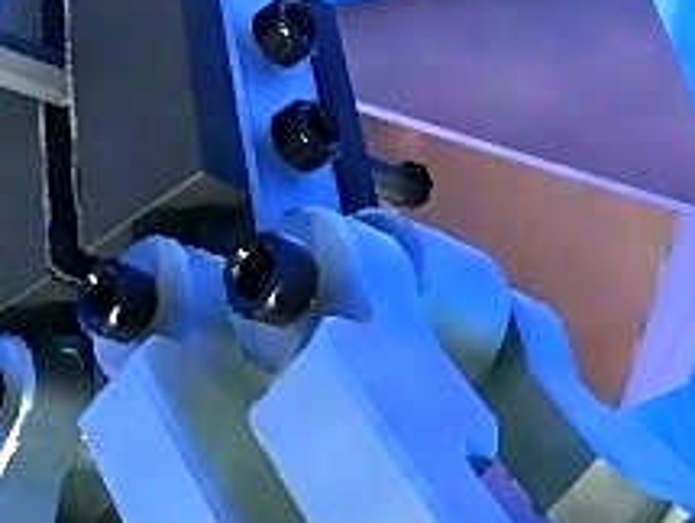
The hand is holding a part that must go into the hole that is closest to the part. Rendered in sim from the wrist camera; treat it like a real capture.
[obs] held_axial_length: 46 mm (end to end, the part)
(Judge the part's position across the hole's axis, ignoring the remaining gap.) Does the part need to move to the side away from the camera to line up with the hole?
No

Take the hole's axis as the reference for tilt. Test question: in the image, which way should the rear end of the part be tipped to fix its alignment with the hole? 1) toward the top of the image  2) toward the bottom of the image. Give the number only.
2

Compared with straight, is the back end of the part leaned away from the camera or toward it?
Away from the camera

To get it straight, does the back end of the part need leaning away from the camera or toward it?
Toward the camera

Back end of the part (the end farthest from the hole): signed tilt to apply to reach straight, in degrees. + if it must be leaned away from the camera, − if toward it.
-11°
